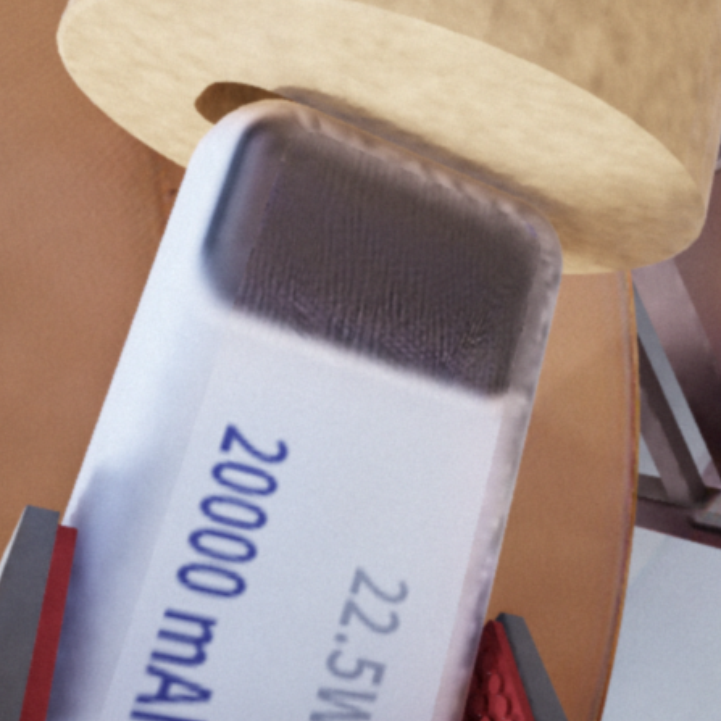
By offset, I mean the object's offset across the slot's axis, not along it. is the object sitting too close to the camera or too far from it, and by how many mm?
too close to the camera, 10.3 mm
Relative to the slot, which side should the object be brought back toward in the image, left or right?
Left
